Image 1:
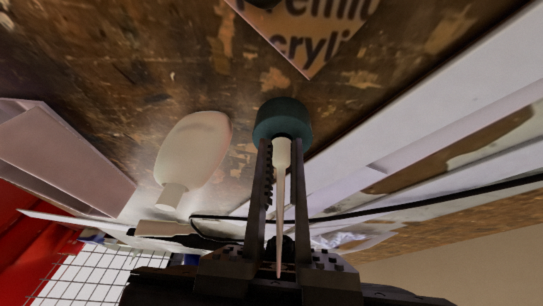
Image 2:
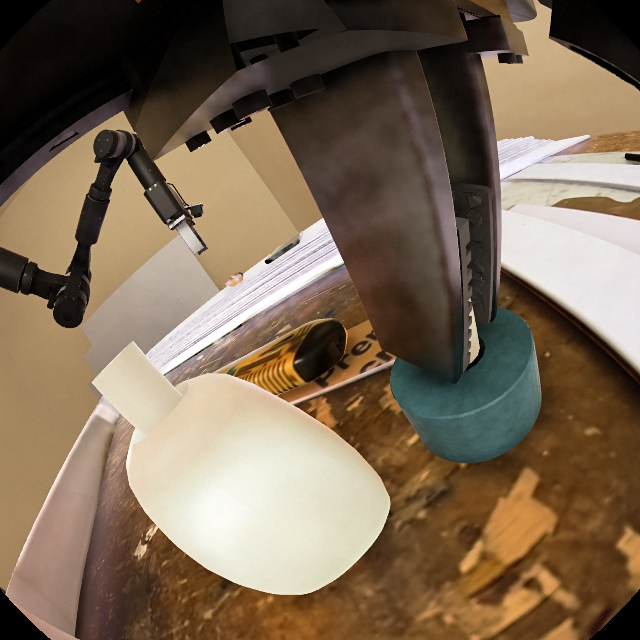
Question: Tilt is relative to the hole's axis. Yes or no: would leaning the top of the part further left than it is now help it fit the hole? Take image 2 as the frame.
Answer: yes
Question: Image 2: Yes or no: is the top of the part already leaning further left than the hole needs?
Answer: no
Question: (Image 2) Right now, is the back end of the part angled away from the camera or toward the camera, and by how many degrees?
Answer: Toward the camera, 10 degrees
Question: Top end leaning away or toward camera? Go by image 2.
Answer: toward
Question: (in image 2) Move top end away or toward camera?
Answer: away
